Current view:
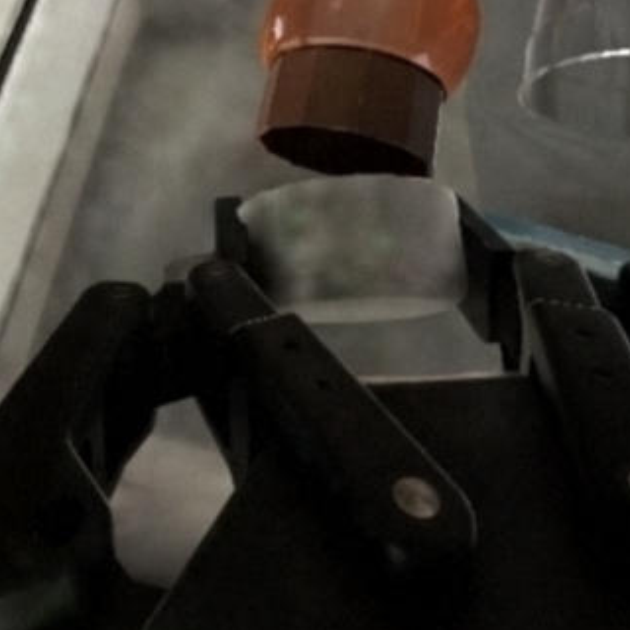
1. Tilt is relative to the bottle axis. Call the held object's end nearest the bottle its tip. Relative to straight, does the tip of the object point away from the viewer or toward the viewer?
away
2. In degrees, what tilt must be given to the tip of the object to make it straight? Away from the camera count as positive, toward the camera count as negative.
-6°
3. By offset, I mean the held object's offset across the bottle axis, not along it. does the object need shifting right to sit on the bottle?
no
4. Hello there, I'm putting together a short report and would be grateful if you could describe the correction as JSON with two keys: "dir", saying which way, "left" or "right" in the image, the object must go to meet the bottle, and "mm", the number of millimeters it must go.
{"dir": "left", "mm": 2.9}
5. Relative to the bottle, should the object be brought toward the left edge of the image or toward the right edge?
It should be brought toward the left edge.
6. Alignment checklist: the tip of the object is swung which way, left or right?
left
